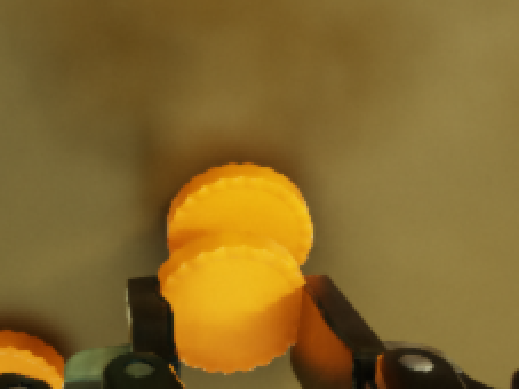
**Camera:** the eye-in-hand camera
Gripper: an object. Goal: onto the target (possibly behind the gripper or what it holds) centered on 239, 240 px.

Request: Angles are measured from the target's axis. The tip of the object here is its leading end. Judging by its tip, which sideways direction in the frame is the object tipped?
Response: Left
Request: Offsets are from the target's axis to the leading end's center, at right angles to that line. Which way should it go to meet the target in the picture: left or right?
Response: Right
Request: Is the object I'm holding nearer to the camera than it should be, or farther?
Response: It's farther than it should be.
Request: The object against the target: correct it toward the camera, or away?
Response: toward the camera
